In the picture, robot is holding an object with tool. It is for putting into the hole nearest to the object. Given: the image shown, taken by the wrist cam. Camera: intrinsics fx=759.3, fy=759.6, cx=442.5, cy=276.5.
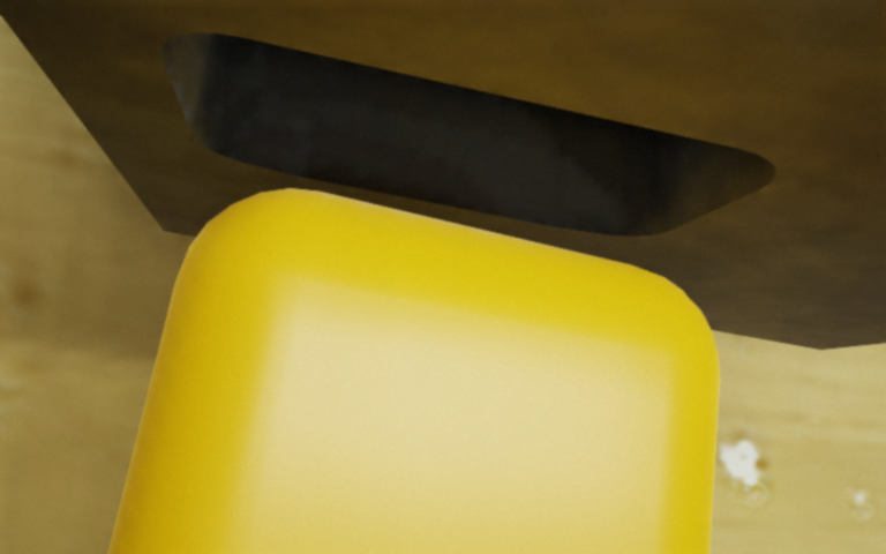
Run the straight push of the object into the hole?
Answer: Not yet. Swing the object's back end 3 degrees further from the camera, pivoting on its leading end. Turn it 4 degrees anticlockwise, as seen from its back end. Shift the object 0.7 mm to the left. Then guide it straight in.

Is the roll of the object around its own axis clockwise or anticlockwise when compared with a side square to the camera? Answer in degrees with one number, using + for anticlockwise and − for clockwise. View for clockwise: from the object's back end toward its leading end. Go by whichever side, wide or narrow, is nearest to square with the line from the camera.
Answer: -14
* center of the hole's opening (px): (459, 160)
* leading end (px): (459, 246)
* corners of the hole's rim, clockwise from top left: (146, 16), (811, 165), (641, 244), (200, 156)
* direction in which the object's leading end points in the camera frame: [0.15, -0.96, 0.25]
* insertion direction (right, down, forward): [0.14, -0.97, 0.19]
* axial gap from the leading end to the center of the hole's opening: 5.2 mm
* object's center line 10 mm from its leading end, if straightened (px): (435, 413)
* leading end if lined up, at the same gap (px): (447, 242)
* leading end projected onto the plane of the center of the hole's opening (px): (471, 164)
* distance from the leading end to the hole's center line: 0.9 mm
